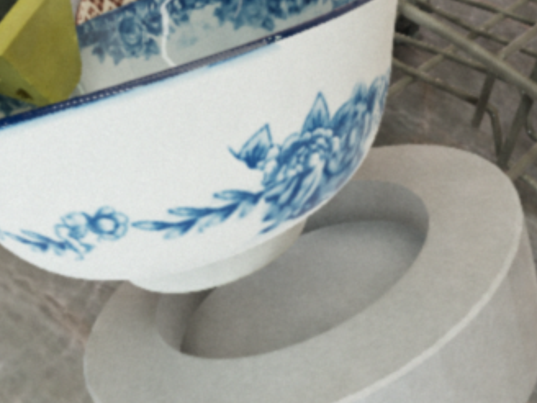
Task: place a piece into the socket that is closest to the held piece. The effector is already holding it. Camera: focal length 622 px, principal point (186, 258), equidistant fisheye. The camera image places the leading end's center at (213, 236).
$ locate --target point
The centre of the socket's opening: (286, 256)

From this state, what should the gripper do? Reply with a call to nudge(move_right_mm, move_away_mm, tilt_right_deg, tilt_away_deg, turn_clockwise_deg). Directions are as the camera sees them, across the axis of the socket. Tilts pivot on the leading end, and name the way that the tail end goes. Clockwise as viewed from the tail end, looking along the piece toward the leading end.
nudge(13.7, -16.2, -8, 5, 0)
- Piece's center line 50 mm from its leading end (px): (146, 50)
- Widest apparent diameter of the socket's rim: 295 px
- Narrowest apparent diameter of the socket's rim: 140 px
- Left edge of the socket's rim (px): (155, 322)
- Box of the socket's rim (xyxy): [155, 180, 428, 358]
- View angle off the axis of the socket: 63 deg
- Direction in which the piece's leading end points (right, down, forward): [0.31, 0.82, 0.48]
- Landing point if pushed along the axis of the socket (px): (224, 256)
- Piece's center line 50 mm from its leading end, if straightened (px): (118, 59)
